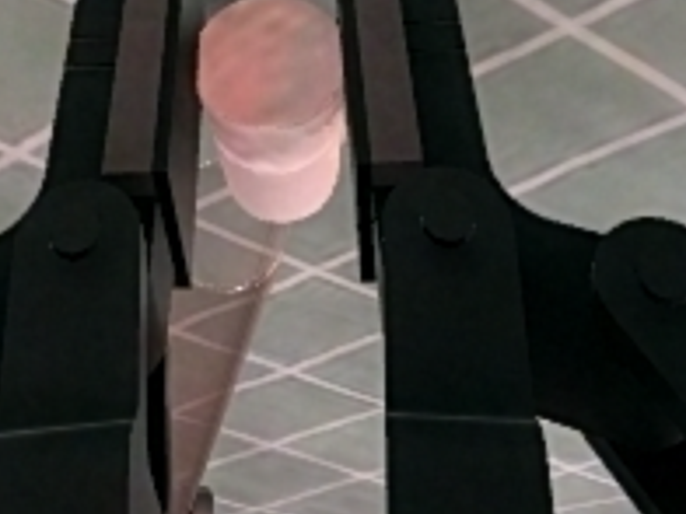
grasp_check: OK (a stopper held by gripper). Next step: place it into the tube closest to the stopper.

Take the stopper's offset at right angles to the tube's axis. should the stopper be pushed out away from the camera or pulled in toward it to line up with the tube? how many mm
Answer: pulled in toward the camera, 3.9 mm
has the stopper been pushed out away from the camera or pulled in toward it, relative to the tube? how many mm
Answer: pushed out away from the camera, 3.9 mm
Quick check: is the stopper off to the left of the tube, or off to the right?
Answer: It's off to the right.
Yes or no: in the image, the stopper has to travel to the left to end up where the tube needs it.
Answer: Yes
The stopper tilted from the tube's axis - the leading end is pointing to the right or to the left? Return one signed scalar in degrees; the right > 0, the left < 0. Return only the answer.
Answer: 12
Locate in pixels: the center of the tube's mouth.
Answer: [222, 222]
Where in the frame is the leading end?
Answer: [281, 170]
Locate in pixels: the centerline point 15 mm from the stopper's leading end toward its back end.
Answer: [275, 112]
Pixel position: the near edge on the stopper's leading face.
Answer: [266, 223]
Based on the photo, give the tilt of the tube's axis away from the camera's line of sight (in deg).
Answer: 24°
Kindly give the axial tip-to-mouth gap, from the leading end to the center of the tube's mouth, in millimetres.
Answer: 13.2 mm
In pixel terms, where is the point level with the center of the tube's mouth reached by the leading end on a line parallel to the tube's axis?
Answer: [268, 211]
